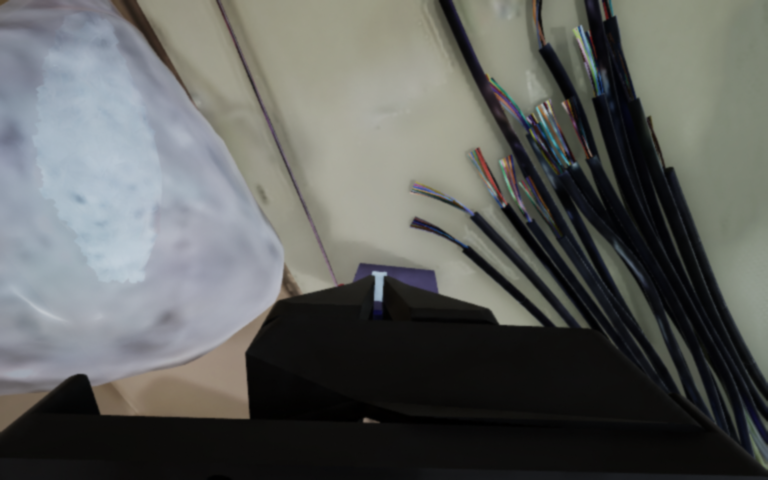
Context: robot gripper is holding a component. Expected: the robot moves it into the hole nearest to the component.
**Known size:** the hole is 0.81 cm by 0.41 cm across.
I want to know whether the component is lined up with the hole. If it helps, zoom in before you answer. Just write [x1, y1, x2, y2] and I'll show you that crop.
[330, 240, 430, 340]
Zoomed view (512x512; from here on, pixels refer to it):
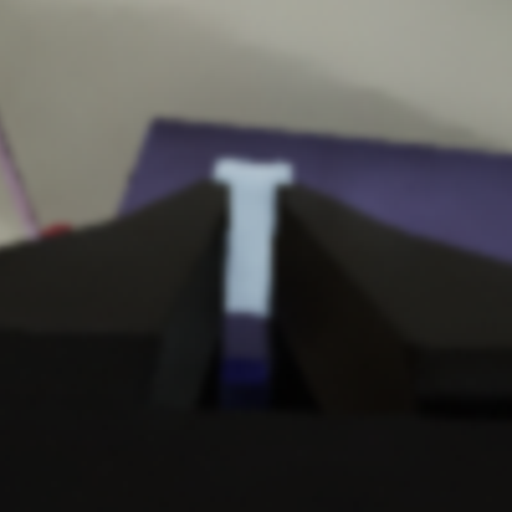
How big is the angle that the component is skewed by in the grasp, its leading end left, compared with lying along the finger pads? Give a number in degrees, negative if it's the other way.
1.3
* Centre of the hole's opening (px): [221, 368]
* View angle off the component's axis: 60.5 degrees
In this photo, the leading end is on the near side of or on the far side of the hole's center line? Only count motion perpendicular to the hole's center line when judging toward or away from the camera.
Far side
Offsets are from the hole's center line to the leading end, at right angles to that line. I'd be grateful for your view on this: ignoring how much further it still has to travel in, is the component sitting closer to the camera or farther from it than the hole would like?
farther
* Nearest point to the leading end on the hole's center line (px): [225, 317]
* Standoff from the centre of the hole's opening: 5.1 mm
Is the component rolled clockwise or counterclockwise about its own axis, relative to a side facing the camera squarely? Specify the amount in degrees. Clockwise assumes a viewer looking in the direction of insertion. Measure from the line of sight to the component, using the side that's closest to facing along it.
Hard to tell from this view: probably between 13.0 degrees clockwise and 16.0 degrees counterclockwise. I'd look again from closer, or from another side.
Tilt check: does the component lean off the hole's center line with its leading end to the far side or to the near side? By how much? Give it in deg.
0.4 degrees to the near side
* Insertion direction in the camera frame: [-0.08, 0.94, 0.32]
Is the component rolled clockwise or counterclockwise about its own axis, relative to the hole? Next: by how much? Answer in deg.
Can't tell exactly from this view: somewhere between 14.0 degrees clockwise and 15.0 degrees counterclockwise. I'd look again from closer, or from another side.
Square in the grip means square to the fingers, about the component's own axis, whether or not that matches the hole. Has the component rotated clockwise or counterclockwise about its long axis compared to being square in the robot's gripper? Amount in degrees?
Unclear from this view: somewhere between 31.0 degrees clockwise and 2.0 degrees clockwise. I'd look again from closer, or from another side.
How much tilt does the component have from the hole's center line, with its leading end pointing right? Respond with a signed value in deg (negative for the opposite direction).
0.0
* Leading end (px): [246, 310]
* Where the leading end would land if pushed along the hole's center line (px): [242, 360]
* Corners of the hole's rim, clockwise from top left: [179, 351], [267, 360], [264, 385], [173, 375]
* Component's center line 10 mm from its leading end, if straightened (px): [254, 209]
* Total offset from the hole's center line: 2.4 mm
